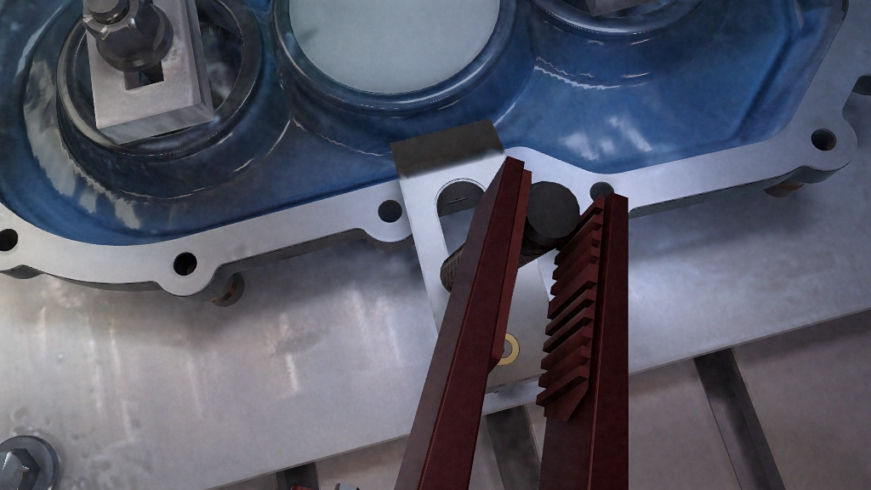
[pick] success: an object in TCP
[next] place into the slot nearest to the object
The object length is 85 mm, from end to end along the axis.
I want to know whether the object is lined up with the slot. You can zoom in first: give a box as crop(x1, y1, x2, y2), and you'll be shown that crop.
crop(270, 90, 660, 480)
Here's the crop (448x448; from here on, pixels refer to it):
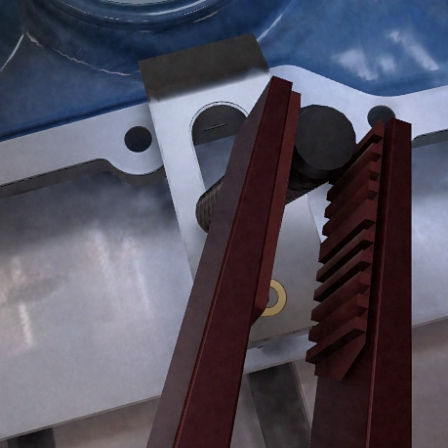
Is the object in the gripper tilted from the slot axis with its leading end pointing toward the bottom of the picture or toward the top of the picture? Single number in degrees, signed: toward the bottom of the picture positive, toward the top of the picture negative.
-4.2
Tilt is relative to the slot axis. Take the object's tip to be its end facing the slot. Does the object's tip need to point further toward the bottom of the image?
Yes
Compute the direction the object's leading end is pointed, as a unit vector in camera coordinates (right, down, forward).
[-0.20, 0.21, 0.96]
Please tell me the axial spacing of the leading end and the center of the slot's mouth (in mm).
8 mm
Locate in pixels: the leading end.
[220, 212]
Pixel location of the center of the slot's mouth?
[234, 177]
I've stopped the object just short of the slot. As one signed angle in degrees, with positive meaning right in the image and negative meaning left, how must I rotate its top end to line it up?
-14.2°
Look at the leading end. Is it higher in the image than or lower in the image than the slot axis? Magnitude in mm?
lower, 13 mm
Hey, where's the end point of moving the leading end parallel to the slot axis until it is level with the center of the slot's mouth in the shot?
[220, 218]
